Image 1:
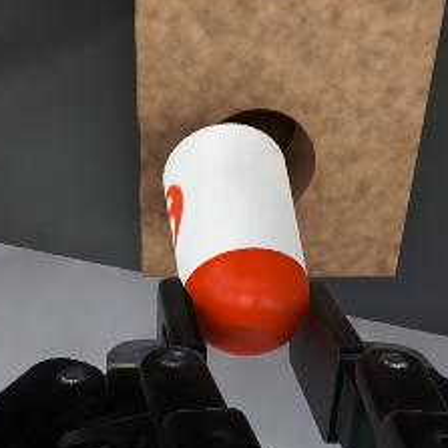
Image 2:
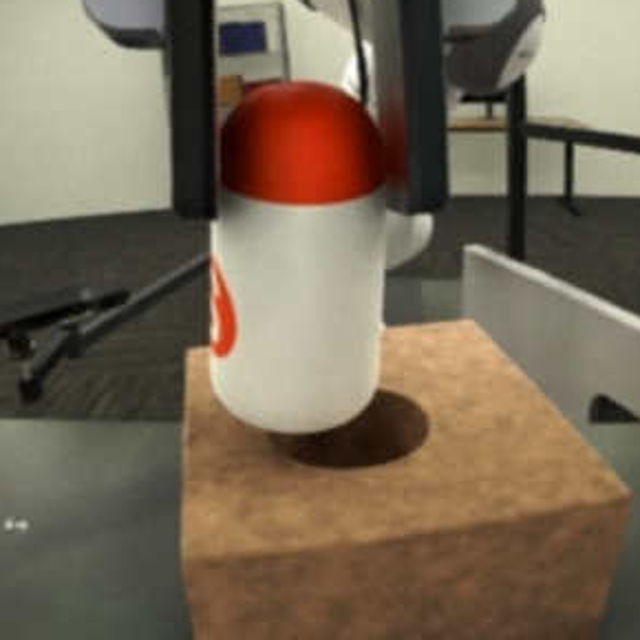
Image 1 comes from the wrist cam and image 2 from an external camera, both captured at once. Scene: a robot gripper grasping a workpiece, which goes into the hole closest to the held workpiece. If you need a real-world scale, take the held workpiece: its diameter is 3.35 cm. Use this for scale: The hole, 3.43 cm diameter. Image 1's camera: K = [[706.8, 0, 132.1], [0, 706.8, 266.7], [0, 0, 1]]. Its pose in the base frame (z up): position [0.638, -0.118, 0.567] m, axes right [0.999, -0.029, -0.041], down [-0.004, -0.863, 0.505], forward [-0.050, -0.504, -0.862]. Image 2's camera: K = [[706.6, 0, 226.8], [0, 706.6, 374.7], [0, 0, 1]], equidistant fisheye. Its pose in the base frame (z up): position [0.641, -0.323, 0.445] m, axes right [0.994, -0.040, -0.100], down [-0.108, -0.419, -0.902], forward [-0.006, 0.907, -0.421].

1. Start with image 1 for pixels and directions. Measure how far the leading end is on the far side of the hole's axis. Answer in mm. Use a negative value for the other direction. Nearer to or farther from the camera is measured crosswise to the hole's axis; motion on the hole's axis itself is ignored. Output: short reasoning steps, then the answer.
Image 1: leading end at (222, 170), hole at (255, 166)
Image 2: leading end at (294, 381), hole at (347, 423)
Let g be the gap along the axis, d the offset away from image 1's camera, and s the offset to the right in image 1
s ≈ -9.1 mm
In image 1 it looks -1.7 mm out along the axis: 0.4 g + 0.92 d + 0.05 s = -1.7
In image 2 it looks 8.8 mm out along the axis: 0.87 g - 0.45 d + 0.21 s = 8.8
Solving: g = 9.5 mm, d = -5.5 mm
Answer: -5.5

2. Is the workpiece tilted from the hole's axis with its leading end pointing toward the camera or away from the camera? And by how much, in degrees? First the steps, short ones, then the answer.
Leading end at (222, 170)
50 mm back along its center line: (247, 304)
If it were straight, that would be at (238, 259)
The difference has a component of 50.2 px away from the camera
At about 3.81 px/mm, that's 50.2 / 3.81 = 13.2 mm
Its tail end leans asin(13.2 / 50) = 15° that way, so its leading end points toward the camera
Answer: 15° toward

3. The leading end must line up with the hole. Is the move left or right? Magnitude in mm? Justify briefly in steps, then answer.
Leading end at (222, 170), hole at (255, 166)
Gap along the axis ≈ 9.4 mm
Pushed straight in, it lands at (220, 157)
Its miss has a component of 31.8 px left
Scale that way ≈ 3.5 px/mm
Offset = 31.8 / 3.5 = 9.1 mm
Answer: 9.1 mm right

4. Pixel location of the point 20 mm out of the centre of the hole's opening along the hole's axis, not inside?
(263, 195)

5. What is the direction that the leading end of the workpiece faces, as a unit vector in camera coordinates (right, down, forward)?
[-0.02, -0.71, 0.70]

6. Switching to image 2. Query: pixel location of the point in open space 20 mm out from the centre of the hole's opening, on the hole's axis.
(344, 333)

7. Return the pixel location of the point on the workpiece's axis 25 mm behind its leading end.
(297, 276)

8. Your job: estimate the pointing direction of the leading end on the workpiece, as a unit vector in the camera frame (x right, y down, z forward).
[0.03, 0.77, 0.64]

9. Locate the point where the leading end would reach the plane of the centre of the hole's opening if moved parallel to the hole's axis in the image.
(296, 422)

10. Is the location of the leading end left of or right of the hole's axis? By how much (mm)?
10.5 mm left

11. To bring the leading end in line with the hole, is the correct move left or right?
right
